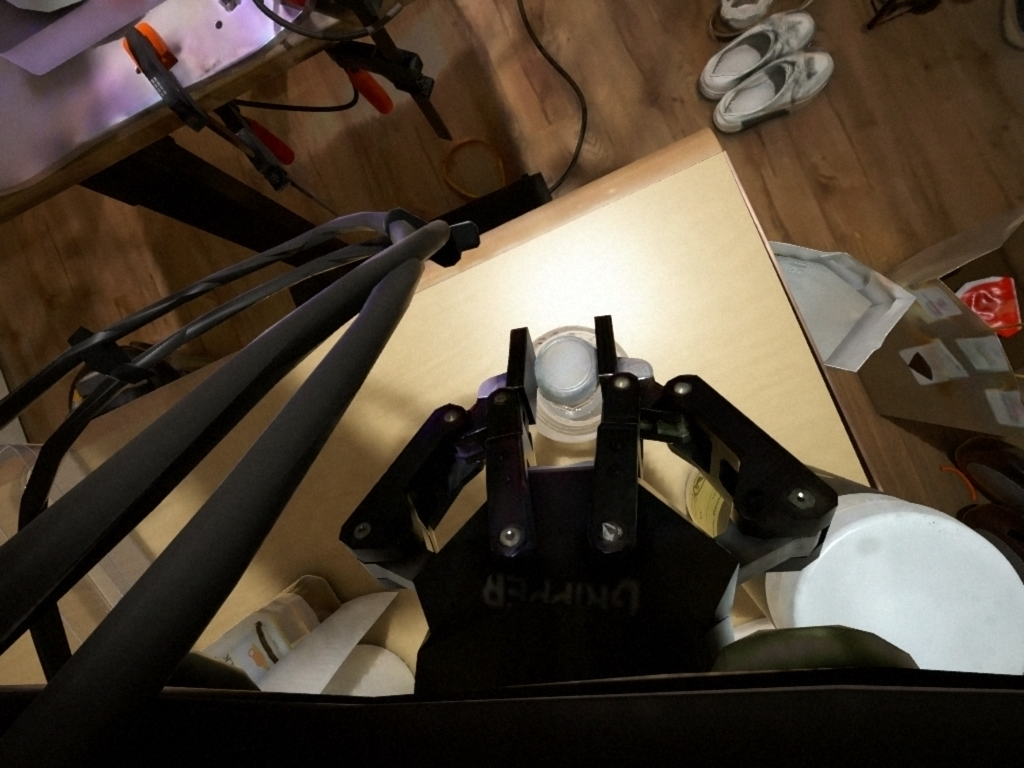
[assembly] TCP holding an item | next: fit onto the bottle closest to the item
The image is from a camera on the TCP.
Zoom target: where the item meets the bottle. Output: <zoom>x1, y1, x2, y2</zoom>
<zoom>500, 310, 630, 440</zoom>
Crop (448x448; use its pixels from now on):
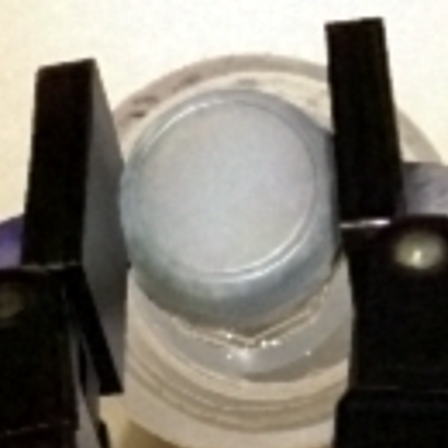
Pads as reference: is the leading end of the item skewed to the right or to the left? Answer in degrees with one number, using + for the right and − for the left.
0
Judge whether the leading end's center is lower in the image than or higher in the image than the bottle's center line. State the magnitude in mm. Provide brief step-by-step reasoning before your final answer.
Leading end at [236, 214], bottle at [241, 257]
Gap along the axis ≈ 7.5 mm
Pushed straight on, it lands at [238, 215]
Its miss has a component of 42.4 px toward the top of the picture
Scale that way ≈ 7.73 px/mm
Offset = 42.4 / 7.73 = 5.5 mm
Answer: Higher, 5.5 mm
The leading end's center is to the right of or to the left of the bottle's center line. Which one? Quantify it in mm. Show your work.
Leading end at [236, 214], bottle at [241, 257]
Gap along the axis ≈ 7.5 mm
Pushed straight on, it lands at [238, 215]
Its miss has a component of 3.2 px to the left
Scale that way ≈ 7.78 px/mm
Offset = 3.2 / 7.78 = 0.4 mm
Answer: Left, 0.4 mm
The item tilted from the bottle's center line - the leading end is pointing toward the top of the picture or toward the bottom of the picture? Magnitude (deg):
Down, 15°
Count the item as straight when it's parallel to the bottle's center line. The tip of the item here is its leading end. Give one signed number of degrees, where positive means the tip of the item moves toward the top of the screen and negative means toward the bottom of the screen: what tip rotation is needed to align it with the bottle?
15
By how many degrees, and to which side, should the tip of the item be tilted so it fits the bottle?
5° to the left
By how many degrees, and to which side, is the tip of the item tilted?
5° to the right
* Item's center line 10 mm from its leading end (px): [225, 191]
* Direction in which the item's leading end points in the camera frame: [0.23, 0.25, 0.94]
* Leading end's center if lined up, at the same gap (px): [239, 258]
